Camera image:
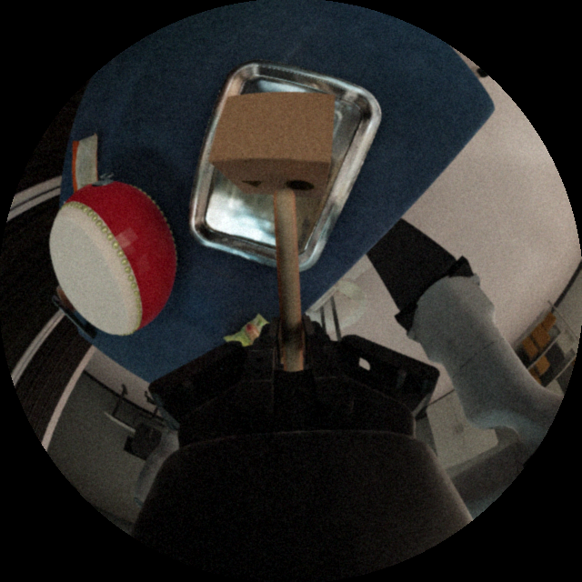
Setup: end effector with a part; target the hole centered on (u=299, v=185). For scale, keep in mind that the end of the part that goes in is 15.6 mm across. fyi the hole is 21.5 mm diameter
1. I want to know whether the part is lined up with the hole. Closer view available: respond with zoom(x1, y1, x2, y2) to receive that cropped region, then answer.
zoom(230, 150, 360, 280)
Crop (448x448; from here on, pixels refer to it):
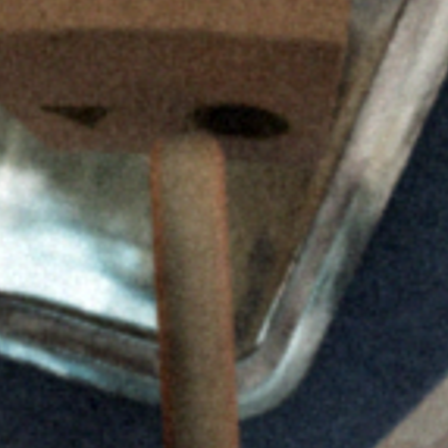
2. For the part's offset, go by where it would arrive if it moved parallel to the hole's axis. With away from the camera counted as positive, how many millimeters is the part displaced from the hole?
-7.0 mm
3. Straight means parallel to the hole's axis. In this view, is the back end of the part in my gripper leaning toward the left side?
No
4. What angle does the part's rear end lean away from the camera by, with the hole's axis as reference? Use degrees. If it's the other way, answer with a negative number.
-1.4
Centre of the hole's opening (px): (240, 122)
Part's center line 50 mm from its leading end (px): (197, 366)
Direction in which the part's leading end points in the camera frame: [-0.05, -0.99, -0.16]
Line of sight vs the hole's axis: 70.0 deg
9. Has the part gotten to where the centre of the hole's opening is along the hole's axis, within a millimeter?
No
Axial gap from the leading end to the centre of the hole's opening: 7.0 mm
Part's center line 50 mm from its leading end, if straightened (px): (156, 364)
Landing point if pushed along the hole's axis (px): (189, 105)
